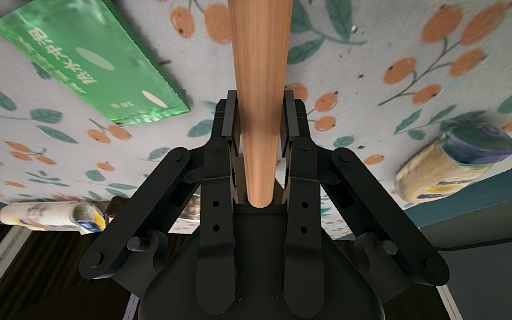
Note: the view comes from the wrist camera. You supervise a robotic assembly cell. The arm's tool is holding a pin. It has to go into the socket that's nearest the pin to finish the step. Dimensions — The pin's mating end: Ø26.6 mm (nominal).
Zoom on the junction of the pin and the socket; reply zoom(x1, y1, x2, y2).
zoom(210, 110, 320, 220)
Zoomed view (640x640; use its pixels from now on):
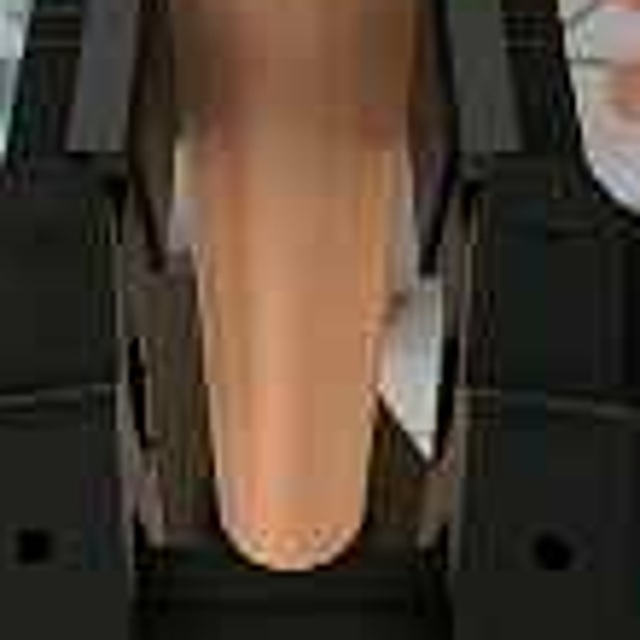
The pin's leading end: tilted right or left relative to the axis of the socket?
left
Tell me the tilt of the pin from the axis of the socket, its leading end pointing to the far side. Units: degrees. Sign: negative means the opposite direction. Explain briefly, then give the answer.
If it were straight, the pin would be seen about 23° from end-on
It's seen about 31° from end-on
Its rear end leans 31 - 23 = 8° to the far side, so its leading end points to the near side
So: -8
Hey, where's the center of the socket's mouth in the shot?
(282, 514)
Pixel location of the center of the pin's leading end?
(291, 505)
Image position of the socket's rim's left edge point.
(204, 523)
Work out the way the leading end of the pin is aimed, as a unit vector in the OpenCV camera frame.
[0.02, 0.67, 0.74]
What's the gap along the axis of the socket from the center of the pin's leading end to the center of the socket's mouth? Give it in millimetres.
Can't tell exactly from this far: roughly 0 to 7 mm. A closer look would help.
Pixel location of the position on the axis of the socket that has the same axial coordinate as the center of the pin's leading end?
(281, 506)
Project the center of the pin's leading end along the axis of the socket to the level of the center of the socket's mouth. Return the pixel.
(292, 513)
